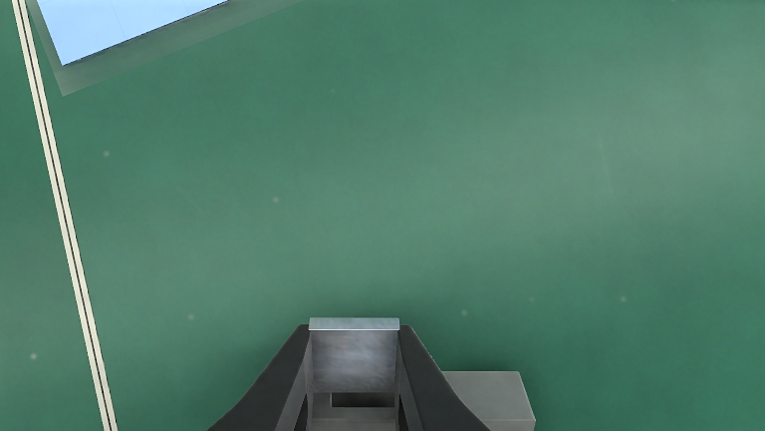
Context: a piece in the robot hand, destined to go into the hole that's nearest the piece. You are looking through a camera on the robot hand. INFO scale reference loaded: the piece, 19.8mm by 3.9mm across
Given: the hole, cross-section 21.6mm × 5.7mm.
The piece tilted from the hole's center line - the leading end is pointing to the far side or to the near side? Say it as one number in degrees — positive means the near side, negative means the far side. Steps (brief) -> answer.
If it were straight, the piece would be seen about 42° from end-on
It's seen about 40° from end-on
Its back end leans 42 - 40 = 2° to the near side, so its leading end points to the far side
Final answer: -2
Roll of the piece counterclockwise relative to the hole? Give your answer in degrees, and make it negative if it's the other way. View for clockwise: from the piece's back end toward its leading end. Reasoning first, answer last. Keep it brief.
Across its leading end, its midline runs from [312, 386] to [395, 385]
Matched to the hole, that would run from [312, 385] to [395, 386]
So it's rolled about 1° counterclockwise
Final answer: +1
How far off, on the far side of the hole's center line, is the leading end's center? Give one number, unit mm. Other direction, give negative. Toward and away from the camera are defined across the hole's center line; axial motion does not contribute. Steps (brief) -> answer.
Leading end at [354, 386], hole at [375, 397]
Gap along the axis ≈ 1.2 mm
Pushed straight in, it lands at [354, 389]
Its miss has a component of 8.2 px to the far side
Scale that way ≈ 3.35 px/mm
Offset = 8.2 / 3.35 = 2.4 mm
Final answer: +2.4
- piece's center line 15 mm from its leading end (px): [354, 339]
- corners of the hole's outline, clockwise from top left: [331, 387], [420, 388], [422, 407], [329, 407]
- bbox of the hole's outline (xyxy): [329, 387, 422, 407]
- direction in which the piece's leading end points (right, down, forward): [-0.03, 0.86, 0.50]
